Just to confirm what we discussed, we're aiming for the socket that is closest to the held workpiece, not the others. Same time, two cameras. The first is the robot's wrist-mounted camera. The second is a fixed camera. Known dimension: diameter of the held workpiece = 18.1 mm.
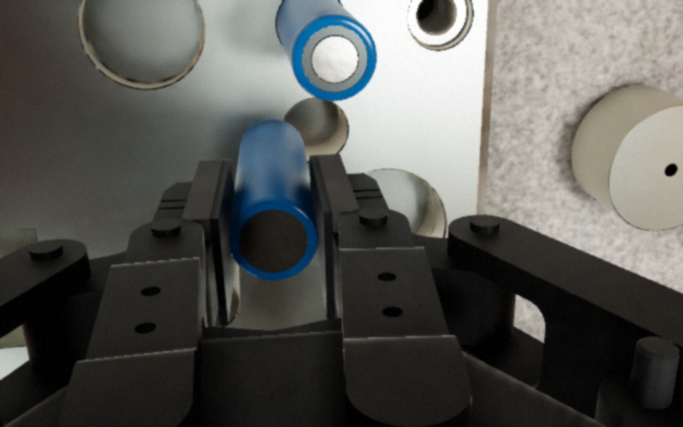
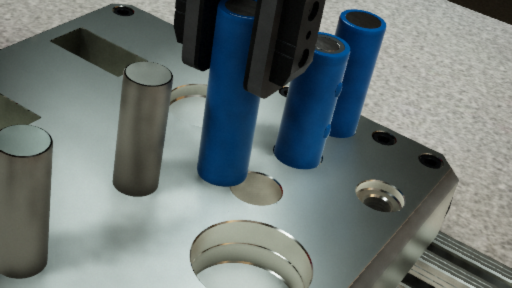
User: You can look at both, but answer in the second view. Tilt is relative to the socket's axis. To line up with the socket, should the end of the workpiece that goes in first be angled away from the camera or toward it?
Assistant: away

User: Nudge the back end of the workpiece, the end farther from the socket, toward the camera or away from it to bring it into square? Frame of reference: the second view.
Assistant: Toward the camera

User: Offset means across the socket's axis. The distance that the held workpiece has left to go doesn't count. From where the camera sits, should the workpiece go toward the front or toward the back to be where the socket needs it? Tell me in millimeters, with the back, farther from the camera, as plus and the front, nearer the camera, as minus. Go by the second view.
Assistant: -2 mm

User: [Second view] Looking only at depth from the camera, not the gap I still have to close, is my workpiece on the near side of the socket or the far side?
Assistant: It's on the far side.

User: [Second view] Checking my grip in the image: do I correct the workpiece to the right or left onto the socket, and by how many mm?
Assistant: Right, 13 mm

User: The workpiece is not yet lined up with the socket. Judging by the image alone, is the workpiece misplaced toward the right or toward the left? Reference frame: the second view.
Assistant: Toward the left

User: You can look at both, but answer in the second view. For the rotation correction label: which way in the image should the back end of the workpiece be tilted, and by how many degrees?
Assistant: Right, 2.4°
